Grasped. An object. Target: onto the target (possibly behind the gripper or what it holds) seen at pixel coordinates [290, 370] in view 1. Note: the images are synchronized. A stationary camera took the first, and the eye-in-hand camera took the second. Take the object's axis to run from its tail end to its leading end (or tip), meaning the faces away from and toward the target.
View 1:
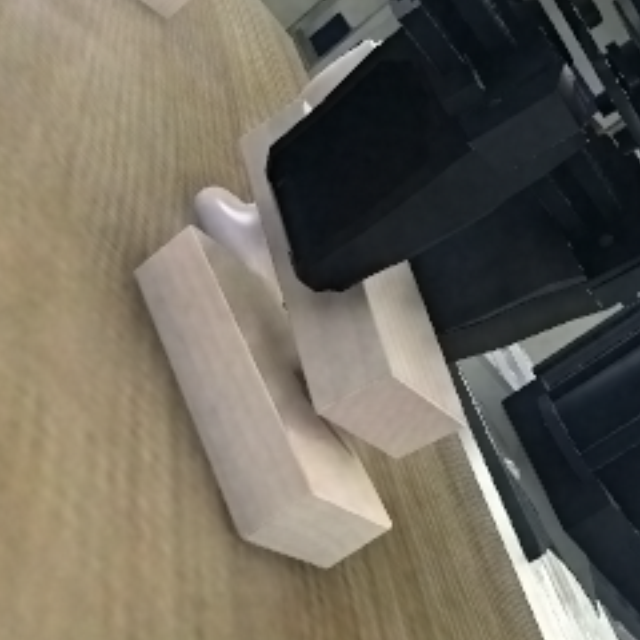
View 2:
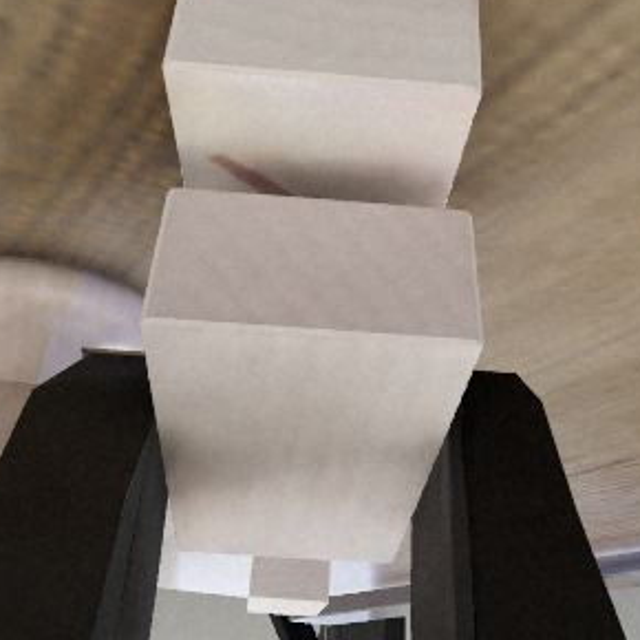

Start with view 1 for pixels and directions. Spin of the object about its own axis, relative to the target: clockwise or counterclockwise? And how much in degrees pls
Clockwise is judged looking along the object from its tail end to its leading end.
clockwise, 1 degree

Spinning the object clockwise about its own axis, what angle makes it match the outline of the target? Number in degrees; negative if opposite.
-1

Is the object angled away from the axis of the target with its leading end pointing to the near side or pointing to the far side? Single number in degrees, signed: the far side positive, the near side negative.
6

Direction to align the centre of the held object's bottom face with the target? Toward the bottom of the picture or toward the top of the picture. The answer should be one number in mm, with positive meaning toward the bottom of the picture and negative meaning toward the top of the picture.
8.2

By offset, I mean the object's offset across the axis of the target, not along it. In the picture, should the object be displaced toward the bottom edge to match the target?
Yes

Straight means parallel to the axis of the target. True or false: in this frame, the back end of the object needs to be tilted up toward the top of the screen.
True

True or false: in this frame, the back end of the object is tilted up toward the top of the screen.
False

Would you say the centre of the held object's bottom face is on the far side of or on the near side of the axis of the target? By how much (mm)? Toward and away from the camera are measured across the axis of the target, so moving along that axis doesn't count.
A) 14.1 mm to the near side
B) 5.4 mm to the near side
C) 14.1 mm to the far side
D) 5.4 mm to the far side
D
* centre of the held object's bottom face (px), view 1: (314, 296)
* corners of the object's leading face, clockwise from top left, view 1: (235, 138), (315, 207), (396, 461), (313, 413)
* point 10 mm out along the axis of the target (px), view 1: (334, 338)
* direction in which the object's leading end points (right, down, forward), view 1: [-0.79, 0.44, 0.43]
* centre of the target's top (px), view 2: (312, 233)
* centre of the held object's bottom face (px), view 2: (304, 349)
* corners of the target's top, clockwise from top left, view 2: (155, 65), (488, 93), (405, 334), (204, 319)
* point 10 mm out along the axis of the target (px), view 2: (305, 315)
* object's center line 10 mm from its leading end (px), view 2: (299, 430)
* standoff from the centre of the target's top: 10.5 mm
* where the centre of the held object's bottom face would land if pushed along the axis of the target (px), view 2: (311, 268)
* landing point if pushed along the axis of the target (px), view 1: (270, 329)

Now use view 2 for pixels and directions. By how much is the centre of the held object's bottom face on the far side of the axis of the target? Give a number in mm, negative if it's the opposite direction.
9.8

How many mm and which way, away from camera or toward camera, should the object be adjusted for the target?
9.8 mm toward the camera.
